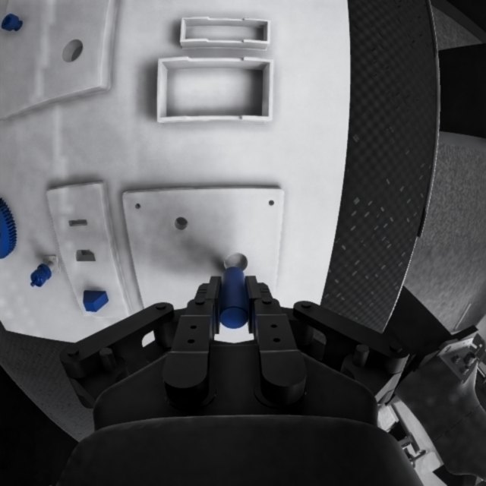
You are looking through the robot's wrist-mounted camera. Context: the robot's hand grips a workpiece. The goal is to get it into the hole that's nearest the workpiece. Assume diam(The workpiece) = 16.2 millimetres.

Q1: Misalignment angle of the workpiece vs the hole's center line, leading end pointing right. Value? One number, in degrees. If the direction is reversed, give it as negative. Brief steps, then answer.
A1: Leading end at (233, 276)
30 mm back along its center line: (233, 299)
If it were straight, that would be at (237, 302)
The difference has a component of 3.2 px left
At about 1.61 px/mm, that's 3.2 / 1.61 = 2.0 mm
Its back end leans asin(2.0 / 30) = 4° that way, so its leading end points right
So: +4
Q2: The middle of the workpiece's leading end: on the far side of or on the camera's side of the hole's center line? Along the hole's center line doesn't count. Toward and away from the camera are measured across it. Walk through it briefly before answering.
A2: Leading end at (233, 276), hole at (235, 263)
Gap along the axis ≈ 6.3 mm
Pushed straight in, it lands at (232, 271)
Its miss has a component of 7.8 px away from the camera
Scale that way ≈ 1.15 px/mm
Offset = 7.8 / 1.15 = 6.8 mm
So: Far side
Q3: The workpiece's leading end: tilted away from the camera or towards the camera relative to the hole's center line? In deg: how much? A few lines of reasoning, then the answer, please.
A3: If it were straight, the workpiece would be seen about 33° from end-on
It's seen about 29° from end-on
Its back end leans 33 - 29 = 4° towards the camera, so its leading end points away from the camera
So: 4° away
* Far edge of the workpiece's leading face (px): (234, 285)
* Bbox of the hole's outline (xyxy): [224, 252, 247, 273]
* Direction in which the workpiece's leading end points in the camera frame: [-0.04, -0.35, 0.93]
